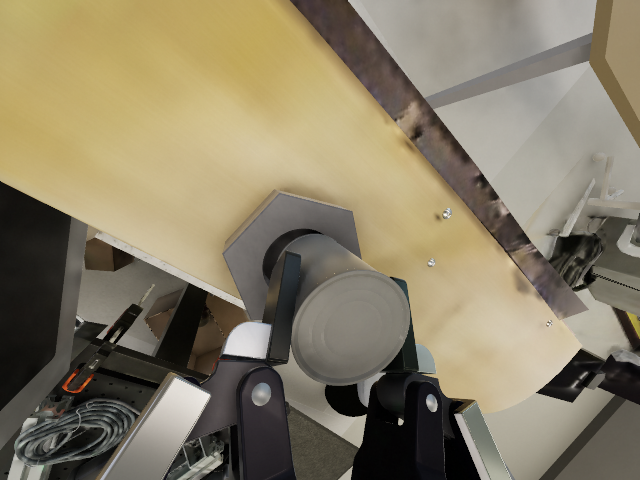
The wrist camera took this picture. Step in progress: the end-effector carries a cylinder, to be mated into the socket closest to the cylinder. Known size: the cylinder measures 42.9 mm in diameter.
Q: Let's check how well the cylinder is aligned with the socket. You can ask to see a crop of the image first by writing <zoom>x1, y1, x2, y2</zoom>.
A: <zoom>200, 190, 390, 380</zoom>
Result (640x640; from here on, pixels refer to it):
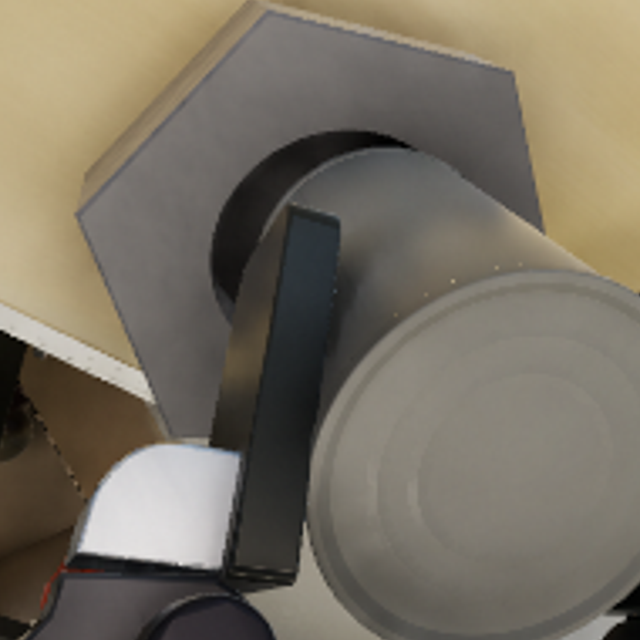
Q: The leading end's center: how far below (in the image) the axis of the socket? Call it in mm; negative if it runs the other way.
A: +1.8
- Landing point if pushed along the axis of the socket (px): [374, 261]
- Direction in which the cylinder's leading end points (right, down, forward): [-0.25, -0.21, 0.94]
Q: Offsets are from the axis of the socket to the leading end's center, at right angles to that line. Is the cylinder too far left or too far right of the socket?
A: right
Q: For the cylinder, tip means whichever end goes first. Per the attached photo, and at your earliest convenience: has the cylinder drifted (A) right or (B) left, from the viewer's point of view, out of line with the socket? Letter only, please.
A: A
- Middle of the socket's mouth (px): [342, 255]
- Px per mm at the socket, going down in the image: 5.3
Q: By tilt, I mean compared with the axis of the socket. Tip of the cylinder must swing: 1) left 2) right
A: 1
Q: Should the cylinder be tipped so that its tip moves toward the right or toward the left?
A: Its tip should move toward the left.
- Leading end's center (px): [379, 269]
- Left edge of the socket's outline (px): [210, 271]
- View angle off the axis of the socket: 26°
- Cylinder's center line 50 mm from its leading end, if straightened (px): [496, 441]
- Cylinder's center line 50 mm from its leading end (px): [479, 415]
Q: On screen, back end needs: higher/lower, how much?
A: Lower, 4°
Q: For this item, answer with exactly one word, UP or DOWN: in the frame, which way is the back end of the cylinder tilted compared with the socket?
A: UP
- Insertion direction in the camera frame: [-0.29, -0.28, 0.91]
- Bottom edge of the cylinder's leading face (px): [383, 382]
